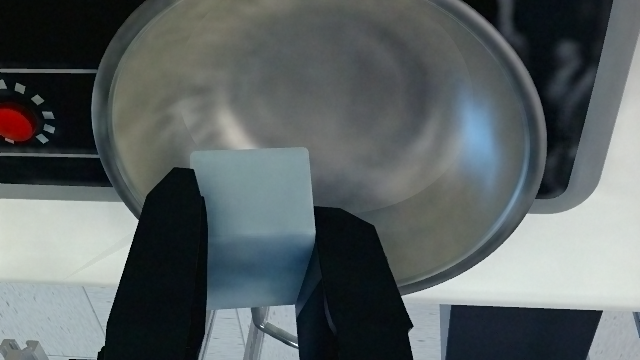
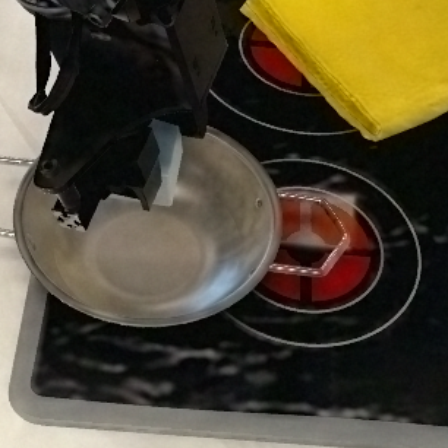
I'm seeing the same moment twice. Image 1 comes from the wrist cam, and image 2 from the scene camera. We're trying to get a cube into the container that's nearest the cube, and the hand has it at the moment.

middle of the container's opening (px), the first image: (312, 165)
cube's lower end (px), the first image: (251, 188)
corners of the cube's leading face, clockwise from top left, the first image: (190, 149), (308, 144), (305, 222), (200, 227)
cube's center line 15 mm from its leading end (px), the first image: (253, 241)
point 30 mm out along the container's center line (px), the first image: (295, 269)
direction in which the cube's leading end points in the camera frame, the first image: [-0.09, -0.72, 0.69]
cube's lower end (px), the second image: (144, 174)
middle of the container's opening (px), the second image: (148, 210)
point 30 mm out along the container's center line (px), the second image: (151, 158)
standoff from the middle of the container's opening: 4.8 mm
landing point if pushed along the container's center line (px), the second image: (143, 182)
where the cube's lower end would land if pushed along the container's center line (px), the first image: (254, 173)
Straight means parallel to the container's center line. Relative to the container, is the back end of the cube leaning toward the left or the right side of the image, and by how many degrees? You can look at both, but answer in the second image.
Toward the left side, 4.5 degrees
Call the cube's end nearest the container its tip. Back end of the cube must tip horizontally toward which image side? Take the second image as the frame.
Right
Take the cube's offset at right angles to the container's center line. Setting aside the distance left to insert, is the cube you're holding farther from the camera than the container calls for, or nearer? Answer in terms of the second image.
Farther
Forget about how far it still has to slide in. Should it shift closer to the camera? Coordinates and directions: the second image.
Yes
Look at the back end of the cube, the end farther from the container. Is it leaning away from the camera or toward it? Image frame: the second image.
Toward it
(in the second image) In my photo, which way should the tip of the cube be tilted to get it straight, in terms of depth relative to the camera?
Toward the camera
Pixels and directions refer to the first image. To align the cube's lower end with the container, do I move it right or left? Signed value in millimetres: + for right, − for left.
+12.2
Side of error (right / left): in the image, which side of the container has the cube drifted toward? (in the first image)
Left
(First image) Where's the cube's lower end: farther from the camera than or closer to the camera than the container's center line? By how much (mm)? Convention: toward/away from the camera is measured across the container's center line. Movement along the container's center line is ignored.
6.2 mm farther
